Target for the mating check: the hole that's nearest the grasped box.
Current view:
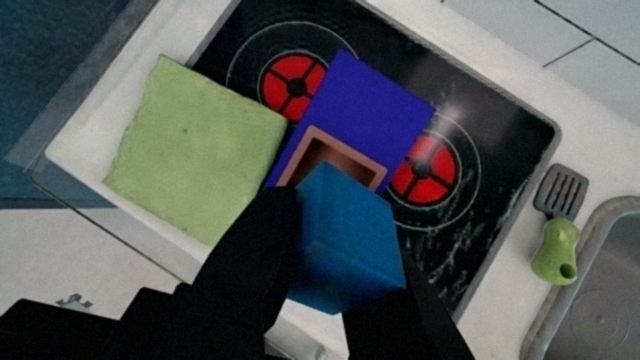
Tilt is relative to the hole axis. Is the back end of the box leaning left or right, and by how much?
Left, 5°
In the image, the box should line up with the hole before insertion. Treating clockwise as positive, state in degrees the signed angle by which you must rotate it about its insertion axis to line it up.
-9°
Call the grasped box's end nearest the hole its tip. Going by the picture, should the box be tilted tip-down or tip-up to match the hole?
tip-down
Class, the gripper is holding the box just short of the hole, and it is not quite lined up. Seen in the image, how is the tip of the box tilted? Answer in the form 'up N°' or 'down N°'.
up 29°
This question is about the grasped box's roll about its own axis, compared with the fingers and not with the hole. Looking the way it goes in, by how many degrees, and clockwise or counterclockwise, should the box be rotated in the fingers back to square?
It should be rotated 8° counterclockwise back to square.
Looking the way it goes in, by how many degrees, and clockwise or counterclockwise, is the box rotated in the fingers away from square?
It's rotated 8° clockwise away from square.
